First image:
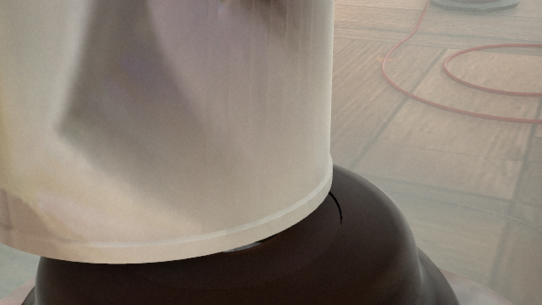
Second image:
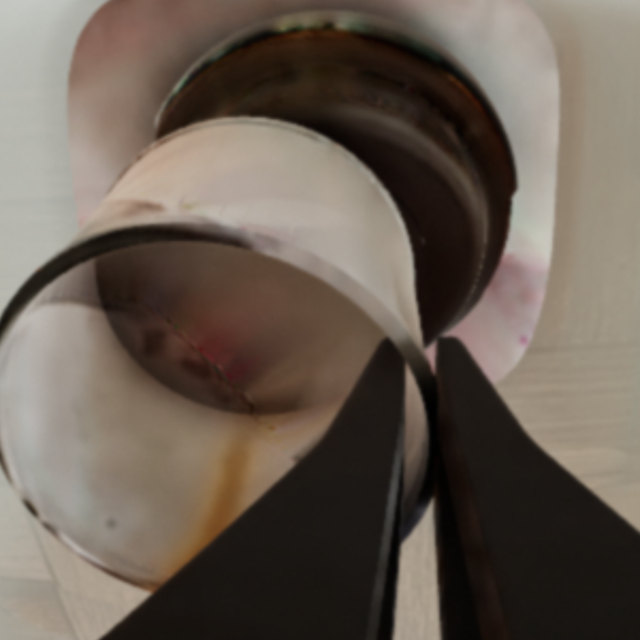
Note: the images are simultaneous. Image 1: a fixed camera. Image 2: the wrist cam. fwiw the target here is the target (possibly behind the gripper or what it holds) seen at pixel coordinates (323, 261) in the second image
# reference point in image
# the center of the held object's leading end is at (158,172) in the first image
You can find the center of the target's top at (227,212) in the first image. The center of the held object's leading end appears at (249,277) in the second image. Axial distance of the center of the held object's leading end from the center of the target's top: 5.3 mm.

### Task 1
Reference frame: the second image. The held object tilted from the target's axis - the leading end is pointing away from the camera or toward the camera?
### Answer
away
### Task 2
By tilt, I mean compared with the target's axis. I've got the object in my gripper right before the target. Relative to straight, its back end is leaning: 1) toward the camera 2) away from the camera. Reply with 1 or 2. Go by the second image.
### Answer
1
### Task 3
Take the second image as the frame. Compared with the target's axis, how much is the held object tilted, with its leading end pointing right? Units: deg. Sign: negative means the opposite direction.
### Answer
1
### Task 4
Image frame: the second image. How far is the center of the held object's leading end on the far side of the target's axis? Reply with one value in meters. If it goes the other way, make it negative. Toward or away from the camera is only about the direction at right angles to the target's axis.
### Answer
0.0027
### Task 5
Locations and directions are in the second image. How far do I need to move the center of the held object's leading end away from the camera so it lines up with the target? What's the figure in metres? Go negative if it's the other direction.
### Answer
-0.0027
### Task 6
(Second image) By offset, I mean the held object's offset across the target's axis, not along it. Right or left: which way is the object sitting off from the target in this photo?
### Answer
left
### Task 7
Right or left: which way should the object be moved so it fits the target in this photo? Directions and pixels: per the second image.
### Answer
right
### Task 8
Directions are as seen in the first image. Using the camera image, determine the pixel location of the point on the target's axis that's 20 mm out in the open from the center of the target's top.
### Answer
(219,106)
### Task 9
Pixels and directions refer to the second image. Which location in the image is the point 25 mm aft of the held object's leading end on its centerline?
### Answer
(232,340)
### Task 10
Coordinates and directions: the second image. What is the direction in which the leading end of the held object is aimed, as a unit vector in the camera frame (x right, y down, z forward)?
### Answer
[-0.02, -0.33, 0.94]
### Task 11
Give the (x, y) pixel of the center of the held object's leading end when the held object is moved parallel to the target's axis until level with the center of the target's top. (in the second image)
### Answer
(252,263)
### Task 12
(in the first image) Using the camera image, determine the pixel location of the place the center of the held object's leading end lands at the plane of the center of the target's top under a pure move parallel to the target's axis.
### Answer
(161,197)
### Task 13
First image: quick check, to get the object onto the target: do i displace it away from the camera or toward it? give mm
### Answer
toward the camera, 8.2 mm
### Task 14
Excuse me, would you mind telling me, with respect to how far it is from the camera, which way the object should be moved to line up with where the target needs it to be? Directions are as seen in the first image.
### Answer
Nearer the camera
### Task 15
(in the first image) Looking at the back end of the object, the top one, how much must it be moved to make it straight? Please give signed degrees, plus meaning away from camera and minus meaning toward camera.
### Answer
-4°
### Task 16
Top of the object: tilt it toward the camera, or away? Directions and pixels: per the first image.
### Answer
Toward
